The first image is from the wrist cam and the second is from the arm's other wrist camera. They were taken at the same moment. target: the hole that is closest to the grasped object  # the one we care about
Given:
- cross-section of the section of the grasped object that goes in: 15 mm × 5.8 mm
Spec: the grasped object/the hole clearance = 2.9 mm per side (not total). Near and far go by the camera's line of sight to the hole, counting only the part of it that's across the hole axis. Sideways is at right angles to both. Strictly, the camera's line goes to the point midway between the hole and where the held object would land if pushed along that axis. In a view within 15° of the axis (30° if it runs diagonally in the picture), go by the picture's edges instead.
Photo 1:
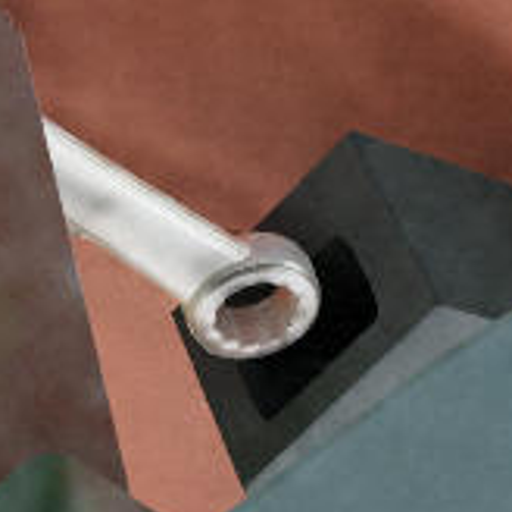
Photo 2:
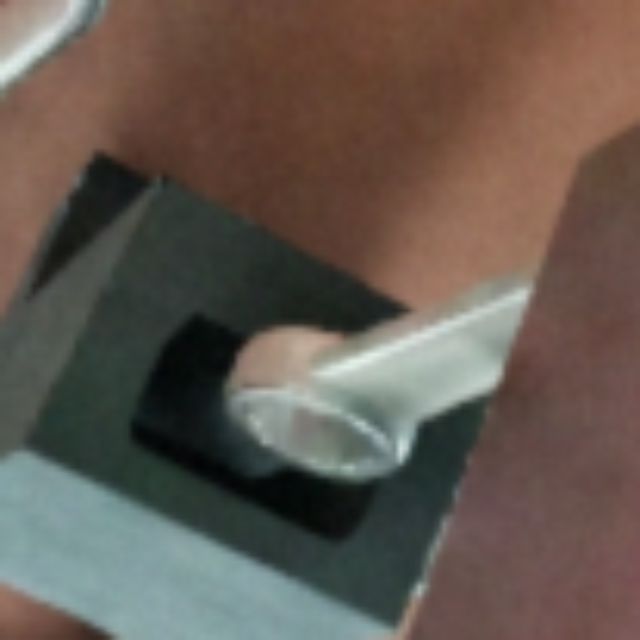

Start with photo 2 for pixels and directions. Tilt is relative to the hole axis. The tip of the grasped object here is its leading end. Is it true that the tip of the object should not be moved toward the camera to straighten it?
Yes
